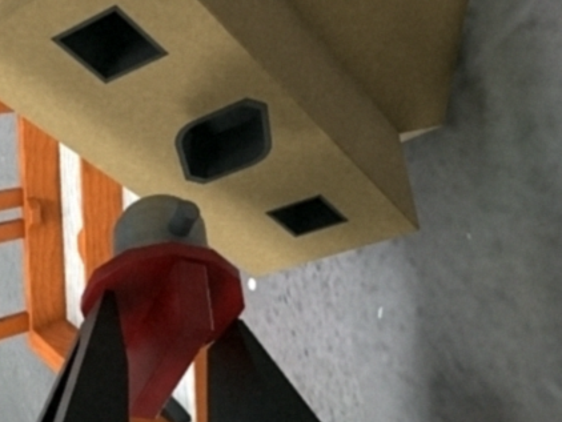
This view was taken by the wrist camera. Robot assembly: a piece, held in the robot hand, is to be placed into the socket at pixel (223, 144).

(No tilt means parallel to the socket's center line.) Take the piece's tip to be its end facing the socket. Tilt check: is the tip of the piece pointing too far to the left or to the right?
left

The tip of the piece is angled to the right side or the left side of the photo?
It is angled to the left side.

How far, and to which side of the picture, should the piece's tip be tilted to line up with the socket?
6° to the right

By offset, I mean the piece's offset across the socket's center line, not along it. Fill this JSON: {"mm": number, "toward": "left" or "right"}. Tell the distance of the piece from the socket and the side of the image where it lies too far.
{"mm": 12.5, "toward": "left"}

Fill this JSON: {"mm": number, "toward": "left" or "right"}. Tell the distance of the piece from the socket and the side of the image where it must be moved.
{"mm": 12.5, "toward": "right"}

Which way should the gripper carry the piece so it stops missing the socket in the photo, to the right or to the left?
It should carry it to the right.

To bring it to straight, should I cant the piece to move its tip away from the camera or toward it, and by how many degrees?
Tip toward the camera, 14°

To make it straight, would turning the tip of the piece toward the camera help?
Yes

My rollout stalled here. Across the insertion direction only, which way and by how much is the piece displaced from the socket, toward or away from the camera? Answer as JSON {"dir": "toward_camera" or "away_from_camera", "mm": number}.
{"dir": "toward_camera", "mm": 7.7}

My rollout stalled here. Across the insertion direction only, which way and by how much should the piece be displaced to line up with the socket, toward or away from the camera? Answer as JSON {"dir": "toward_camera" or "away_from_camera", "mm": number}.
{"dir": "away_from_camera", "mm": 7.7}
